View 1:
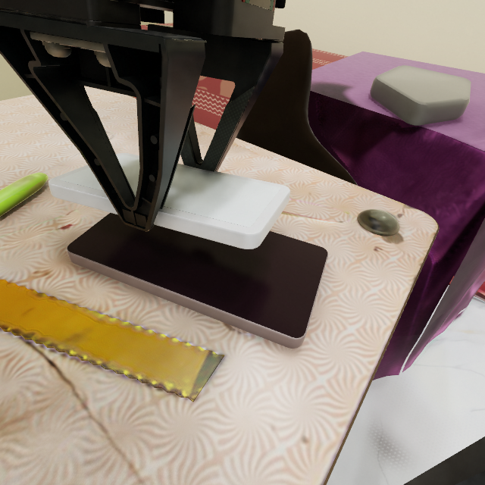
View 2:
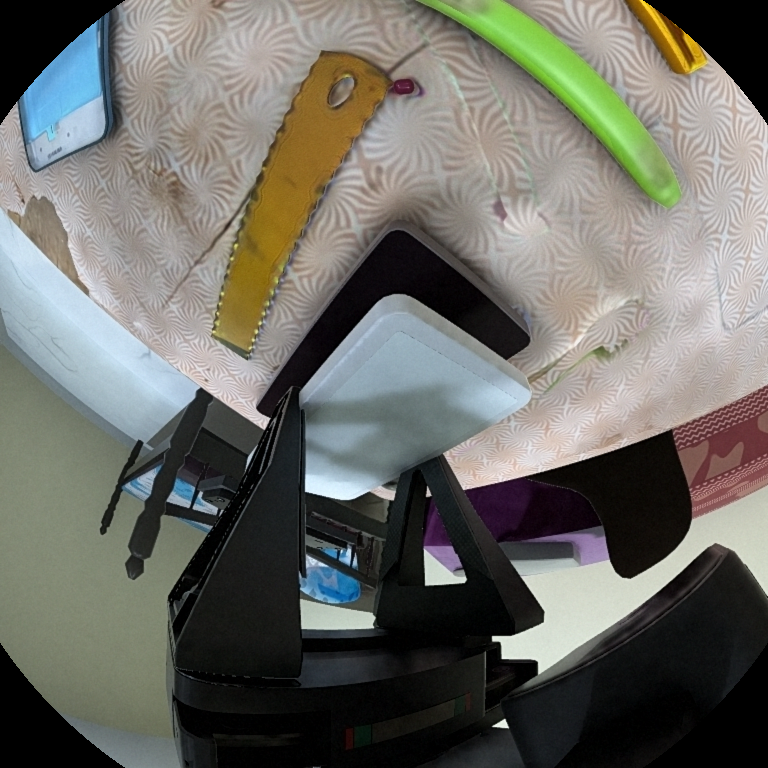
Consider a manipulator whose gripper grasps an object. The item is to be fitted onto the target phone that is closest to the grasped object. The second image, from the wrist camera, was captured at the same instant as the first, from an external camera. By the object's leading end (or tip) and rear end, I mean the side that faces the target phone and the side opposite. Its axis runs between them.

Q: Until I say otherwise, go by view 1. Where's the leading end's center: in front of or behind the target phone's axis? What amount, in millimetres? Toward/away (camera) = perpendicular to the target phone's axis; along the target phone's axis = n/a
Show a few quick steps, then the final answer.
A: View 1: leading end at [173, 198], target phone at [202, 249]
View 2: leading end at [360, 429], target phone at [364, 383]
Let g be the gap along the axis, d the offset away from view 1's camera, and s the offset to the right in view 1
s ≈ -14.7 mm
In view 1 it looks 26.6 mm out along the axis: 0.74 g + 0.68 d + 0.04 s = 26.6
In view 2 it looks 2.1 mm across the axis (right is positive): 1.0 d + 0.08 s = 2.1
Solving: g = 33.7 mm, d = 3.3 mm
Answer: Behind, 3.3 mm

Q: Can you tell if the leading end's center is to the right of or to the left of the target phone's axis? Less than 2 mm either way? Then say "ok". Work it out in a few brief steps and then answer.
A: Leading end at [173, 198], target phone at [202, 249]
Gap along the axis ≈ 33.9 mm
Pushed straight on, it lands at [177, 246]
Its miss has a component of 25.1 px to the left
Scale that way ≈ 1.71 px/mm
Offset = 25.1 / 1.71 = 14.7 mm
Answer: Left

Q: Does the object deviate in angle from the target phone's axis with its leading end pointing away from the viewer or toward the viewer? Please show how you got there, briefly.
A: Leading end at [173, 198]
10 mm back along its center line: [172, 179]
If it were straight, that would be at [172, 181]
The difference has a component of 1.5 px away from the viewer
At about 1.03 px/mm, that's 1.5 / 1.03 = 1.5 mm
Its rear end leans asin(1.5 / 10) = 9° that way, so its leading end points toward the viewer
Answer: Toward

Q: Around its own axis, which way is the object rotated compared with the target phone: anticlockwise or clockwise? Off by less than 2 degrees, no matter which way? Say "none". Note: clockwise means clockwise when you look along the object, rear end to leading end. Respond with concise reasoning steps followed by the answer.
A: Across its leading end, its midline runs from [89, 177] to [276, 222]
Matched to the target phone, that would run from [88, 178] to [276, 222]
So it's rolled about 1° clockwise
Answer: none

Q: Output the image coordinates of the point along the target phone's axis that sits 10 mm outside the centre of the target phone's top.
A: [202, 236]

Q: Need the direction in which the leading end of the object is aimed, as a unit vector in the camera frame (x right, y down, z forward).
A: [-0.06, 0.84, 0.54]

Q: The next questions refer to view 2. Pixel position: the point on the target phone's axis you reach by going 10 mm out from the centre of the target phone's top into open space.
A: [360, 400]

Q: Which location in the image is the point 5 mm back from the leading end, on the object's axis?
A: [360, 441]

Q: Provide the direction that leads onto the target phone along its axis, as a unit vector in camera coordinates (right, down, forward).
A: [0.12, -0.76, 0.64]

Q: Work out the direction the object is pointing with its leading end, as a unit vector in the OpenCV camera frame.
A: [-0.03, -0.78, 0.63]

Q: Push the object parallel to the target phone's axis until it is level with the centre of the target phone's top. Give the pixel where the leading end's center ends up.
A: [373, 362]
